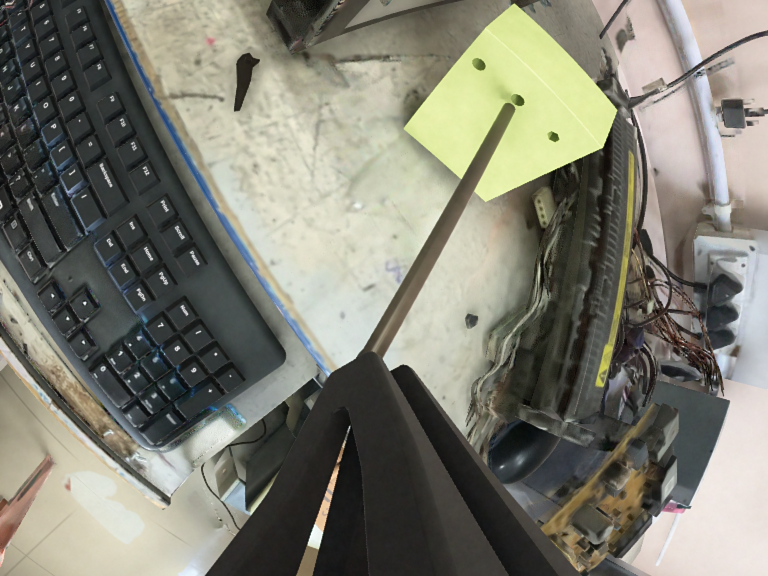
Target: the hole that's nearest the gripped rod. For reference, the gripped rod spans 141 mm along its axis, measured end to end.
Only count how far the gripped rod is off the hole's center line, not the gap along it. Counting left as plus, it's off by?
0.8 mm

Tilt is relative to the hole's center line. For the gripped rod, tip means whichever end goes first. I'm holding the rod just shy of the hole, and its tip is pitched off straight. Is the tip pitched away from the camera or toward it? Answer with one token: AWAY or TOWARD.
AWAY

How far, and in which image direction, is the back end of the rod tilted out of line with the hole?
5° to the right

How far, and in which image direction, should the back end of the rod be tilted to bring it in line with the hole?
5° to the left

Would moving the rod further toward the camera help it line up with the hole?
Yes
